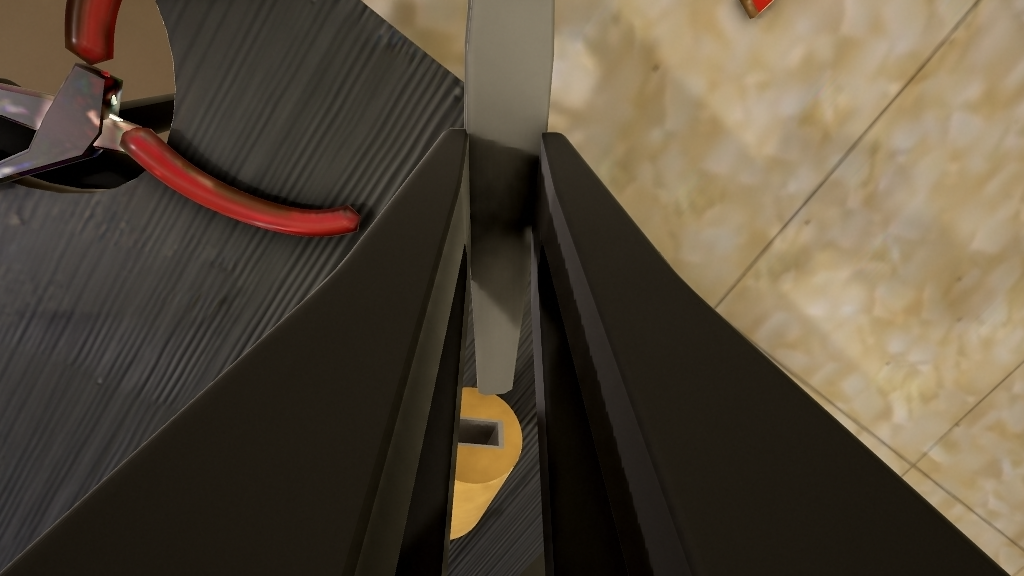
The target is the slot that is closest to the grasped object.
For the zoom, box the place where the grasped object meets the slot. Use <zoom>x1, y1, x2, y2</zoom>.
<zoom>400, 250, 660, 510</zoom>
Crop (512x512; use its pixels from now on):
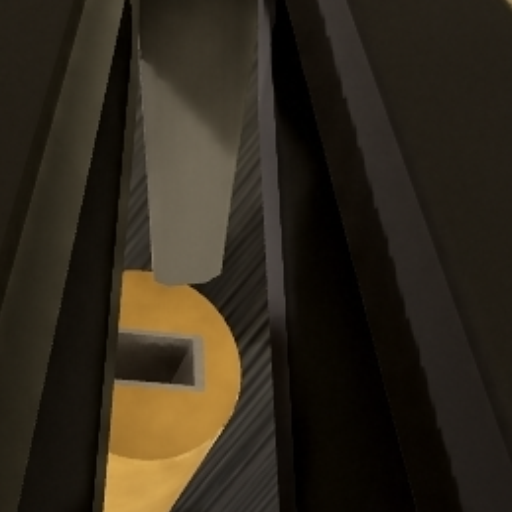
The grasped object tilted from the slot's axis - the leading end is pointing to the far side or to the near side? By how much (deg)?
Far side, 5°
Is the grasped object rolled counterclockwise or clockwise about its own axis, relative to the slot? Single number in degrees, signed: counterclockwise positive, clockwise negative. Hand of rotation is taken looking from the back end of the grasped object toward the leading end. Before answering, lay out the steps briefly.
Across its leading end, its midline runs from (153, 281) to (218, 274)
Matched to the slot, that would run from (153, 278) to (219, 277)
So it's rolled about 7° counterclockwise
Answer: 7
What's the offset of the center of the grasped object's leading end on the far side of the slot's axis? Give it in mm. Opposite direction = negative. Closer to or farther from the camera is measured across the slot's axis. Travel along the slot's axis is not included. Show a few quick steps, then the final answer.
Leading end at (186, 277), slot at (144, 357)
Gap along the axis ≈ 23.3 mm
Pushed straight in, it lands at (144, 369)
Its miss has a component of 10.7 px to the near side
Scale that way ≈ 6.73 px/mm
Offset = 10.7 / 6.73 = 1.6 mm
Answer: -1.6
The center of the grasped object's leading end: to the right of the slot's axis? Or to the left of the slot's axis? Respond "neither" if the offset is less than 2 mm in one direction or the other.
neither
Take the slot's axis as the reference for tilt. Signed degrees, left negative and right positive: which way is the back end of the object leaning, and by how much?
-12°
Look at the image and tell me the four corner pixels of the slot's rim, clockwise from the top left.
(94, 330), (193, 339), (194, 386), (91, 377)
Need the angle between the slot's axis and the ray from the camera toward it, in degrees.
30°
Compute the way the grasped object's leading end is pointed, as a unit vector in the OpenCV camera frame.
[-0.05, 0.72, 0.69]
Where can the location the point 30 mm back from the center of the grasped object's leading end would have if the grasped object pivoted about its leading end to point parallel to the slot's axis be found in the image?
(264, 107)
